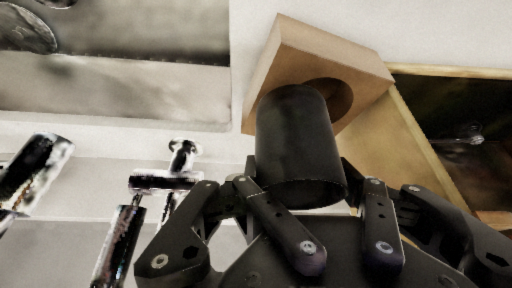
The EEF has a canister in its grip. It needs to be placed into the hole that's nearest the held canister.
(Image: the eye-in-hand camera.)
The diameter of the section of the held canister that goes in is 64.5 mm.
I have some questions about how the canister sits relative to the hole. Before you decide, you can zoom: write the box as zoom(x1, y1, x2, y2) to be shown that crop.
zoom(210, 60, 400, 250)
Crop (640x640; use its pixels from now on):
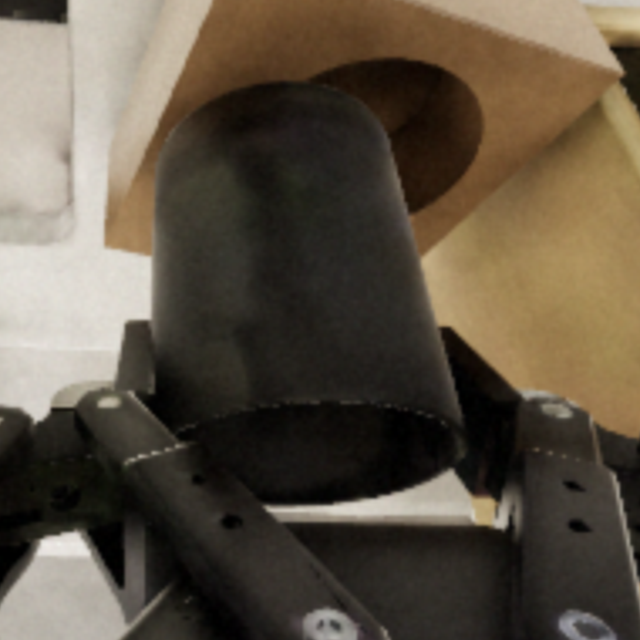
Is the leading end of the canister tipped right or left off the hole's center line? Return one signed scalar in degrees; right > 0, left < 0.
1
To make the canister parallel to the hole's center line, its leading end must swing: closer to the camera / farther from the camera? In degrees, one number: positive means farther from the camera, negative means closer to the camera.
1
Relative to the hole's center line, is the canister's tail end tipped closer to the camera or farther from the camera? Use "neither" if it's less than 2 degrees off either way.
neither
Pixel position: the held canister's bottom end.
[269, 169]
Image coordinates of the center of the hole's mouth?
[356, 159]
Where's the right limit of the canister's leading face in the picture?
[387, 145]
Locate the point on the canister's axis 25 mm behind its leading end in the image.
[277, 241]
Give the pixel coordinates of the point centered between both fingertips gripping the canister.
[278, 349]
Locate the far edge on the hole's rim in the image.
[364, 231]
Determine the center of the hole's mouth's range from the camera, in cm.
19.5 cm
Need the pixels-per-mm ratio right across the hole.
3.8
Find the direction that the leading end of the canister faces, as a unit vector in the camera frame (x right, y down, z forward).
[0.01, -0.83, 0.56]
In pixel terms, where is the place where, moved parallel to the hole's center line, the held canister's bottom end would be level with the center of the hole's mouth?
[268, 164]
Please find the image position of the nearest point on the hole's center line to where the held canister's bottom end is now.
[357, 164]
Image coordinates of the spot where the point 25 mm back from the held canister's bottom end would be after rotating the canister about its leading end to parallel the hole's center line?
[278, 240]
